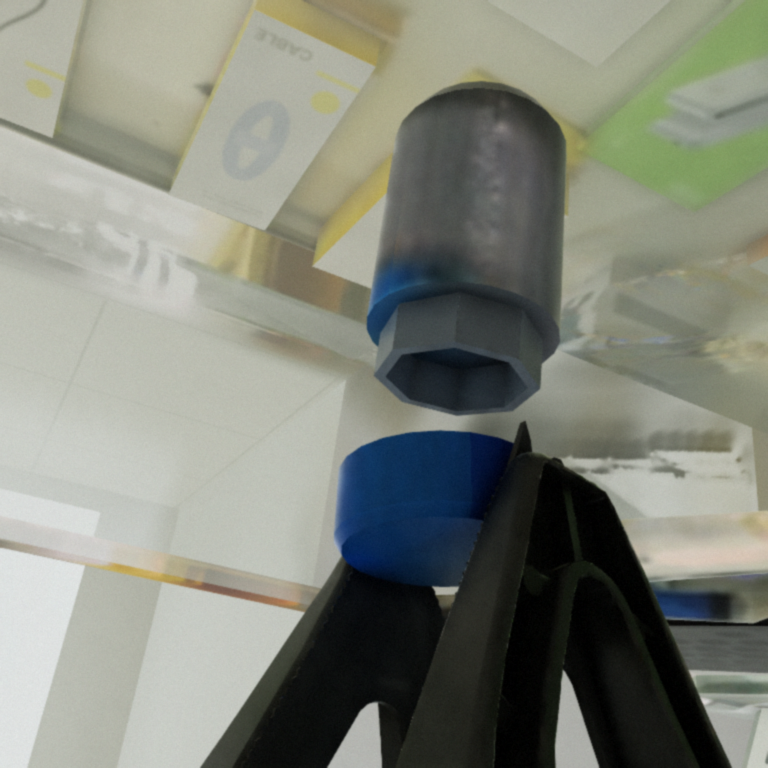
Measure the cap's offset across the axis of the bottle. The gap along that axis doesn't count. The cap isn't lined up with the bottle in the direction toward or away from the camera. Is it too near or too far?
Too far
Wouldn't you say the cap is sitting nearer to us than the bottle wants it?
No
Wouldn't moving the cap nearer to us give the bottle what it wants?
Yes
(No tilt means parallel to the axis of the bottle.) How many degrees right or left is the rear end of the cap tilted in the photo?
5° right.
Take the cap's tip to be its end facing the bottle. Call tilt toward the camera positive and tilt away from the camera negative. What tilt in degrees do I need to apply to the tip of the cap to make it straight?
+6°
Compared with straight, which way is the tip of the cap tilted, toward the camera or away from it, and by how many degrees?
Away from the camera, 6°
